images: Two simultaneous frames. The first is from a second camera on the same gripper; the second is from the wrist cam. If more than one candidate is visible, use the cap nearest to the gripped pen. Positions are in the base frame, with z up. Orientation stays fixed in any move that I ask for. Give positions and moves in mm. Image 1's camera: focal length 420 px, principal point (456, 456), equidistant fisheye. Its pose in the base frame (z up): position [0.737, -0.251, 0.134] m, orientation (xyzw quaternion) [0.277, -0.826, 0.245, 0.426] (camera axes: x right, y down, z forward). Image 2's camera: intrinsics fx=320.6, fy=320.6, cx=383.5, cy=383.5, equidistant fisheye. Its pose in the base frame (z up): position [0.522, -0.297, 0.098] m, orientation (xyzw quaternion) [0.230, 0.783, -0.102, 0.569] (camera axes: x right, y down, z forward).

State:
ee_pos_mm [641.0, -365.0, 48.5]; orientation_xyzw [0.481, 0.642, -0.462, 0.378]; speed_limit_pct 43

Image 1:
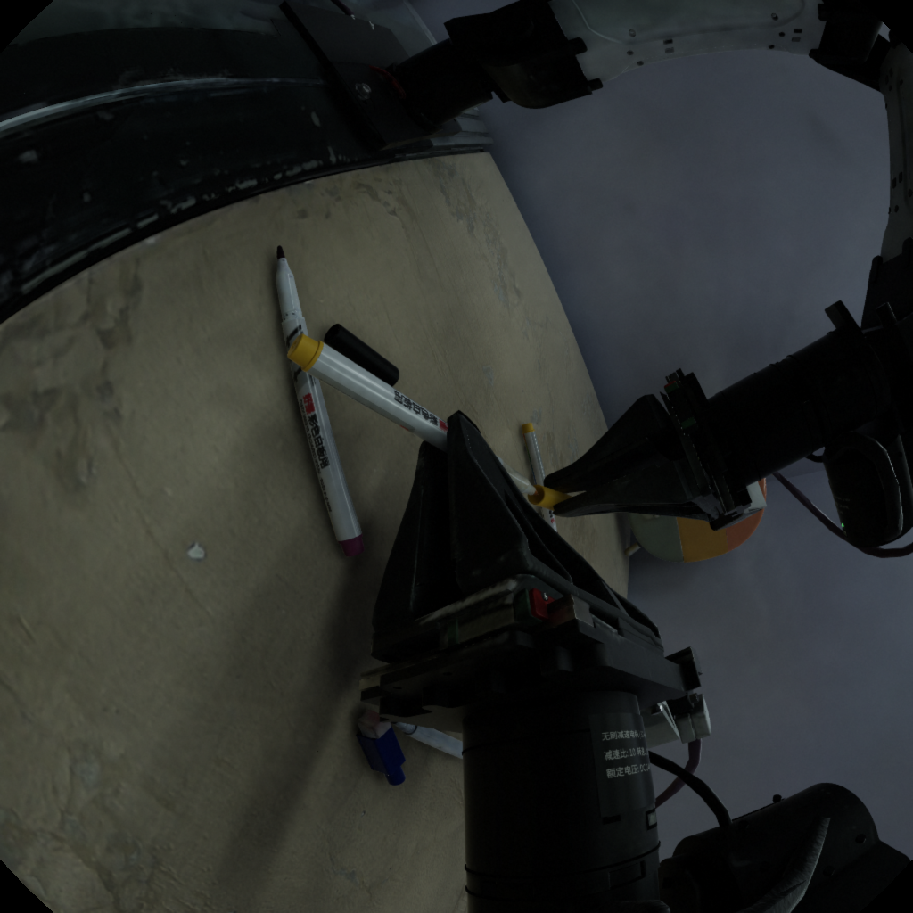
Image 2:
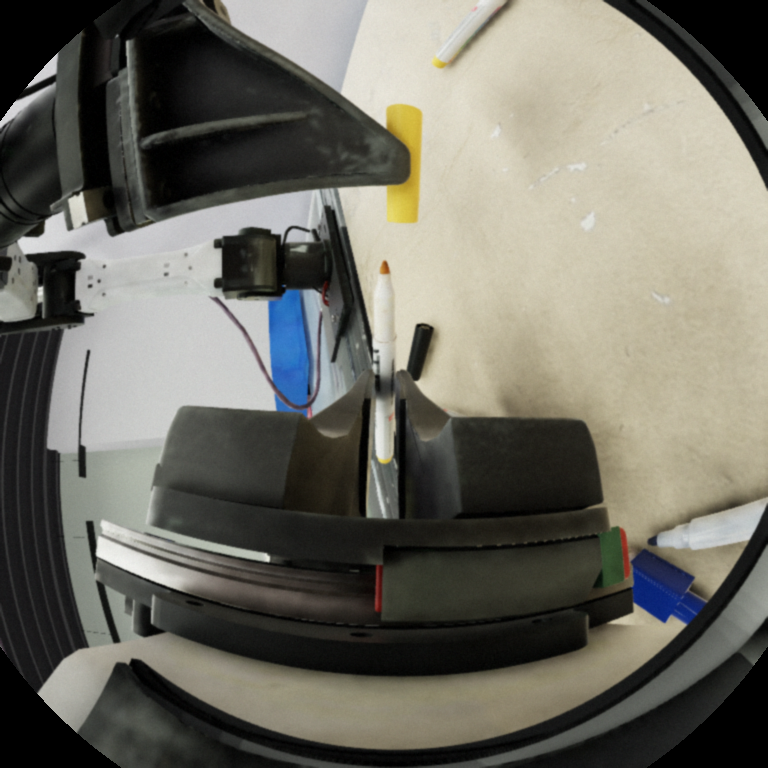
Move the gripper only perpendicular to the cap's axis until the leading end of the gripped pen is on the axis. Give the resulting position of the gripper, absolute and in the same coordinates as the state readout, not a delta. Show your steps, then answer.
Now at [641.0, -365.0, 48.5]
Move by [0.7, -3.2, -7.6]
x: 641.0 + 0.7 = 641.7
y: -365.0 - 3.2 = -368.2
z: 48.5 - 7.6 = 40.9
Answer: [641.7, -368.2, 40.9]
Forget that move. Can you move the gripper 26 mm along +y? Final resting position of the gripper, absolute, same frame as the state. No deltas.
[641.0, -339.0, 48.5]
